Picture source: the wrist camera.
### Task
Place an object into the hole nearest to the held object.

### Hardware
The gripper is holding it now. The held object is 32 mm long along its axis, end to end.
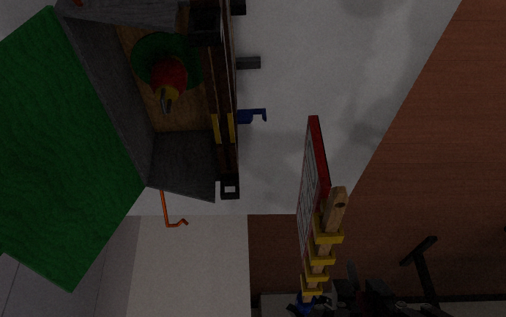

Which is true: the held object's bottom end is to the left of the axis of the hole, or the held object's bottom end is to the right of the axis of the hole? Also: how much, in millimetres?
0.7 mm left
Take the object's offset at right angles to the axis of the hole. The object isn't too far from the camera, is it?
No, it isn't.
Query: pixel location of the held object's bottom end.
(349, 259)
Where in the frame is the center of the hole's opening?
(339, 205)
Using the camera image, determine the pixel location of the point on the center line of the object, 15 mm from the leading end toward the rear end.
(354, 287)
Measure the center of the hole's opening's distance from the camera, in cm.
23.4 cm
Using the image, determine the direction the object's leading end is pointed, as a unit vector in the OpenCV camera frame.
[0.00, -0.75, 0.67]
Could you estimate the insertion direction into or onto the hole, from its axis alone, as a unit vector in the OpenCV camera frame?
[-0.04, -0.80, 0.60]
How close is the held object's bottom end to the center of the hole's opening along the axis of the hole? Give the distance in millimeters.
34.1 mm
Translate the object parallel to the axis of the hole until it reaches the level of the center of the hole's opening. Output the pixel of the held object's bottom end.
(338, 202)
